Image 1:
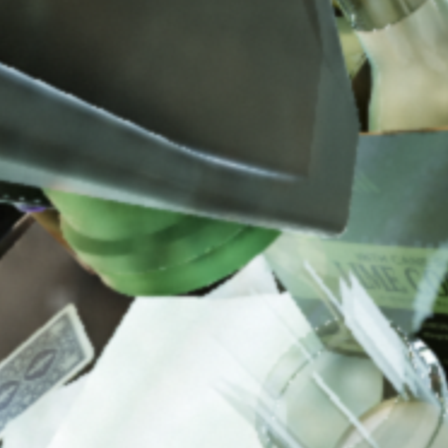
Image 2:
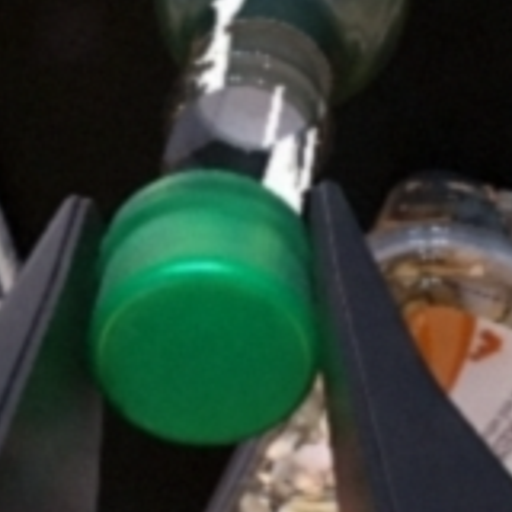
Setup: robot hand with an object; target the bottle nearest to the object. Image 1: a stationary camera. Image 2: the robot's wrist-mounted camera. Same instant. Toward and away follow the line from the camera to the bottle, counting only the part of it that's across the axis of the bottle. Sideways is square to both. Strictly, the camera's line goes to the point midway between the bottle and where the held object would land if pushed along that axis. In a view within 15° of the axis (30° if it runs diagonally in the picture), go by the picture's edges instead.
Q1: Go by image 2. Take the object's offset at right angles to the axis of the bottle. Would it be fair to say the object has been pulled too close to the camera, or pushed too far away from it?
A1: pulled
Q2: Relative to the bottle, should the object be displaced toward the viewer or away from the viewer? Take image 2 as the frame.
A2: Away from the viewer
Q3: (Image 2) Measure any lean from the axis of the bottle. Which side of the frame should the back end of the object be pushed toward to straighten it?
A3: Left
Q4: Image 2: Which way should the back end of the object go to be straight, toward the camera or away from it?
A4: Away from the camera, by 7°.
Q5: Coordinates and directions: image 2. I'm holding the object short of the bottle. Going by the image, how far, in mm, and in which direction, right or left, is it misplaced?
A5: 0.7 mm, left
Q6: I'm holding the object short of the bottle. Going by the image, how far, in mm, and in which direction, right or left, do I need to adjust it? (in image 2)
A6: 0.7 mm, right
